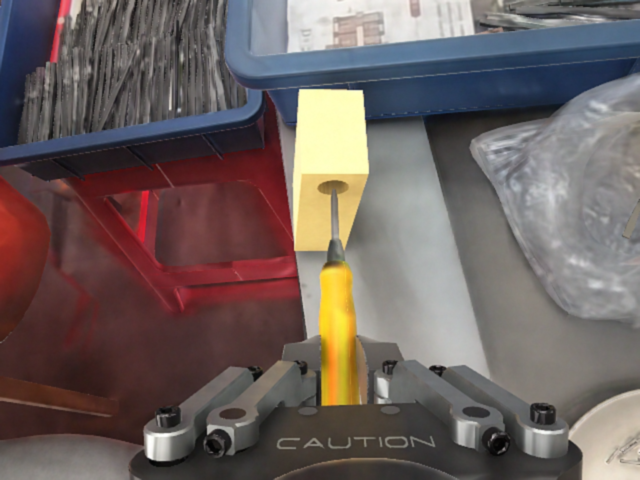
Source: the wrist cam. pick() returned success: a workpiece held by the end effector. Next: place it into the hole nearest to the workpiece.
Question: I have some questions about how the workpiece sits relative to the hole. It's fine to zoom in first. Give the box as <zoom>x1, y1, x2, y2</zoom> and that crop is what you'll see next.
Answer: <zoom>270, 170, 390, 290</zoom>
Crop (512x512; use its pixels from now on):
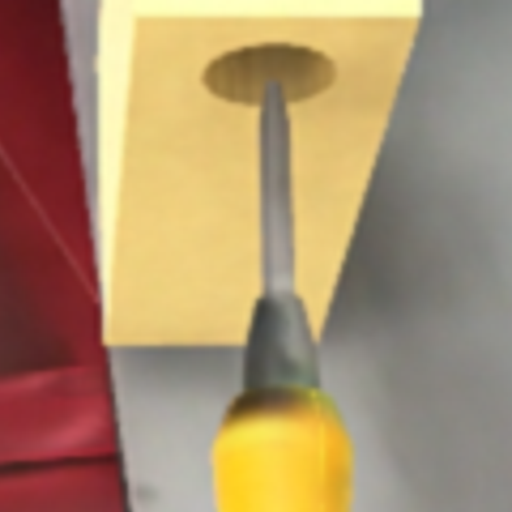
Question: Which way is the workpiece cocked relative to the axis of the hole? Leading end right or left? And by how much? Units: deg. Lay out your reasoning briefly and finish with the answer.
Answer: Leading end at [273, 83]
30 mm back along its center line: [279, 335]
If it were straight, that would be at [286, 344]
The difference has a component of 5.8 px left
At about 9.77 px/mm, that's 5.8 / 9.77 = 0.6 mm
Its rear end leans asin(0.6 / 30) = 1° that way, so its leading end points right
=> 1° right
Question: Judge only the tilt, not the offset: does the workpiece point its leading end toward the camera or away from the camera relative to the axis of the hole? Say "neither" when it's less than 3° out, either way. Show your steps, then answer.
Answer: Leading end at [273, 83]
30 mm back along its center line: [279, 335]
If it were straight, that would be at [286, 344]
The difference has a component of 8.0 px toward the camera
At about 3.47 px/mm, that's 8.0 / 3.47 = 2.3 mm
Its rear end leans asin(2.3 / 30) = 4° that way, so its leading end points away from the camera
=> away
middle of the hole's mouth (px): [269, 75]
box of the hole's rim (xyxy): [202, 44, 337, 105]
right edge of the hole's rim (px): [338, 72]
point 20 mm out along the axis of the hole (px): [278, 246]
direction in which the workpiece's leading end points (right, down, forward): [-0.01, -0.90, 0.44]
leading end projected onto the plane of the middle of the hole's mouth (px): [272, 71]
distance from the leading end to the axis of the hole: 0.9 mm
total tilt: 5°
